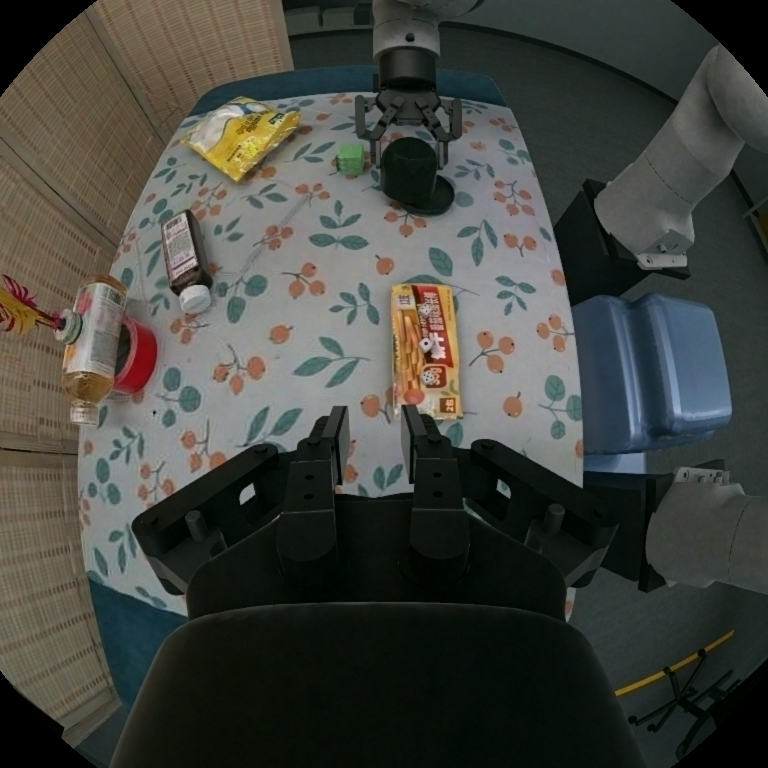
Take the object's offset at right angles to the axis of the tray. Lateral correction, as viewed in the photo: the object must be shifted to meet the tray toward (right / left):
Right
